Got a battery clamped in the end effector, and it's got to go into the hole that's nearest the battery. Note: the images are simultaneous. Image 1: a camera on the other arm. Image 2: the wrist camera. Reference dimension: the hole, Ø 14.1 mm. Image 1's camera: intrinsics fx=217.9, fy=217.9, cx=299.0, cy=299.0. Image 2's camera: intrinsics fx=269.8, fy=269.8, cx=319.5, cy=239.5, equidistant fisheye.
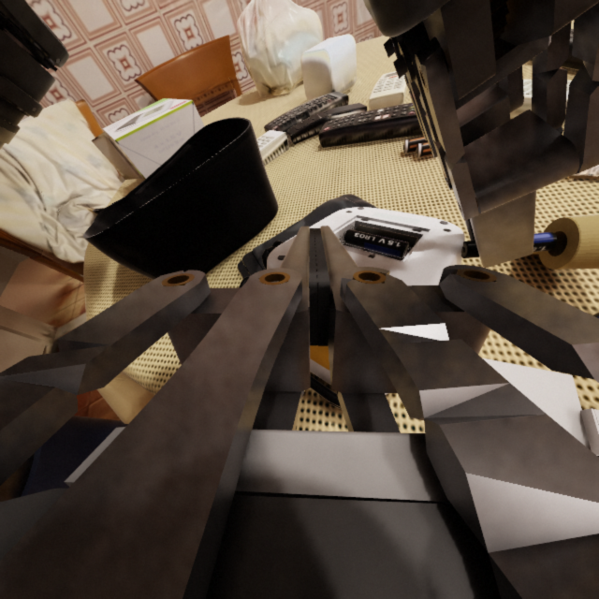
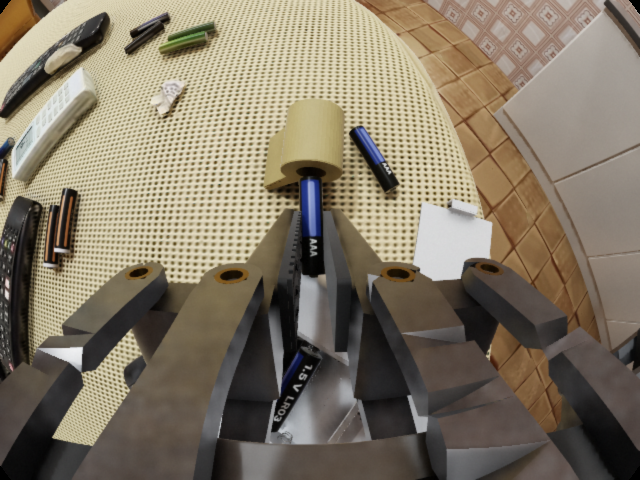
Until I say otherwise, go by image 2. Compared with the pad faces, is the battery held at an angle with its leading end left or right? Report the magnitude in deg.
Left, 1°
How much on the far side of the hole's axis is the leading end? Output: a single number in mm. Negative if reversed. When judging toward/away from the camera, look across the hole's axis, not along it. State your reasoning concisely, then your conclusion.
Image 2: leading end at (310, 179), hole at (311, 172)
Image 1: leading end at (550, 241), hole at (556, 243)
Let g be the gap along the axis, d the offset away from image 2's camera, and s the offset to the right in image 2
s ≈ -0.1 mm
In image 2 it looks 3.0 mm out along the axis: 0.93 g + 0.36 d = 3.0
In image 1 it looks -1.7 mm across the axis (down is positive): 0.68 d + 0.73 s = -1.7
Solving: g = 4.2 mm, d = -2.4 mm
Answer: -2.4
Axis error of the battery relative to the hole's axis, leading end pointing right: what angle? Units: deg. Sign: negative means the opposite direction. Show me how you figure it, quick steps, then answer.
Leading end at (310, 179)
30 mm back along its center line: (312, 244)
If it were straight, that would be at (305, 244)
The difference has a component of 6.8 px right
At about 2.31 px/mm, that's 6.8 / 2.31 = 2.9 mm
Its tail end leans asin(2.9 / 30) = 6° that way, so its leading end points left
Answer: -6
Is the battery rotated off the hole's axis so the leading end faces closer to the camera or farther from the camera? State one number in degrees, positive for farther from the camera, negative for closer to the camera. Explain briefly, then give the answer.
If it were straight, the battery would be seen about 70° from end-on
It's seen about 69° from end-on
Its tail end leans 70 - 69 = 1° closer to the camera, so its leading end points farther from the camera
Answer: +1
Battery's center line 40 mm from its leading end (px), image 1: (469, 249)
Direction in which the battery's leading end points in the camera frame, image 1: [0.97, -0.06, -0.24]
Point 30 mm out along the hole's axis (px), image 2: (306, 235)
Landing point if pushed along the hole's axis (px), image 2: (311, 170)
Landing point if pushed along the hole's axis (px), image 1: (559, 240)
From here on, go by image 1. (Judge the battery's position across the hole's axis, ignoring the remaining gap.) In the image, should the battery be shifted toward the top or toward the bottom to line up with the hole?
Toward the bottom
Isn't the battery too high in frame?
Yes
